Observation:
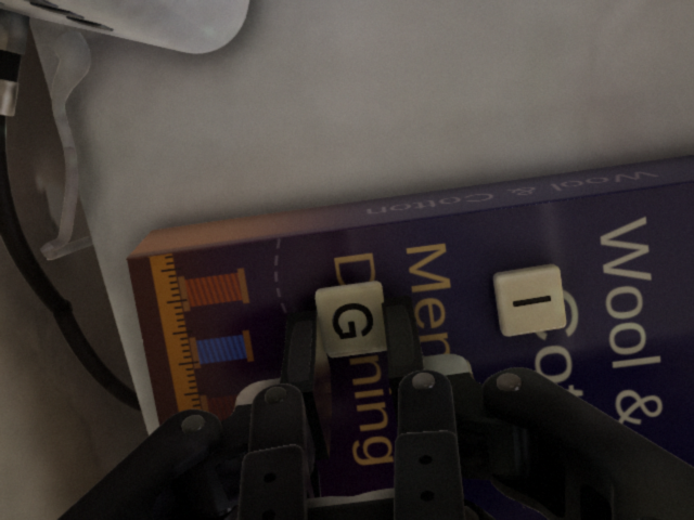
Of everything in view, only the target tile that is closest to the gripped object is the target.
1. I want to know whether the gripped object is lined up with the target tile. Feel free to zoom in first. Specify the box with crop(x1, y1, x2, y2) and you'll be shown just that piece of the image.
crop(290, 240, 450, 400)
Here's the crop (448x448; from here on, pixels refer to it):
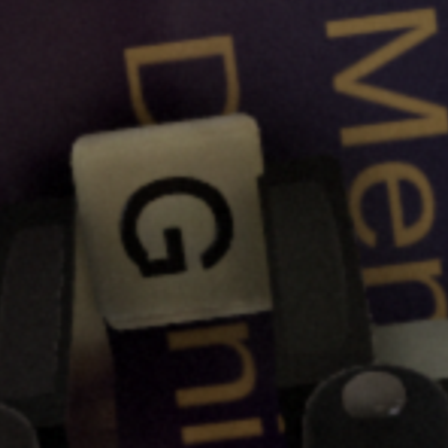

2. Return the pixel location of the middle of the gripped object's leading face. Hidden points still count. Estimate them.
(176, 211)

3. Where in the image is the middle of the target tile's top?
(181, 236)

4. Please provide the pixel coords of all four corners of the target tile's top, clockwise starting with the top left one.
(78, 161), (258, 136), (283, 311), (106, 335)

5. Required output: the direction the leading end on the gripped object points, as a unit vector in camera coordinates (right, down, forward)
[0.02, -0.26, 0.97]

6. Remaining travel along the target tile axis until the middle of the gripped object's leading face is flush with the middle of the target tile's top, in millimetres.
Hard to tell when looking along the axis: about 0 to 9 mm. A side view would settle it.

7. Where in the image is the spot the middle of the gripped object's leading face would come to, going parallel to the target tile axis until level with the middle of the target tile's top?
(177, 197)

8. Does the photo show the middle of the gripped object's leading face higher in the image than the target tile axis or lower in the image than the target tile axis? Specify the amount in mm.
4.3 mm higher

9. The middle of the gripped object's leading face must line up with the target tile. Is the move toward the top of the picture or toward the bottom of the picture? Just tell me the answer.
down

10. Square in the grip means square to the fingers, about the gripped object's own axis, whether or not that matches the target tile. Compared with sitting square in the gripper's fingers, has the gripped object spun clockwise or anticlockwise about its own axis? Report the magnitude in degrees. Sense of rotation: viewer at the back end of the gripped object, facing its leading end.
0°

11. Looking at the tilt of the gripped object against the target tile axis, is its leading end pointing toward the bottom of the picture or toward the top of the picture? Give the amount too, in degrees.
5° up
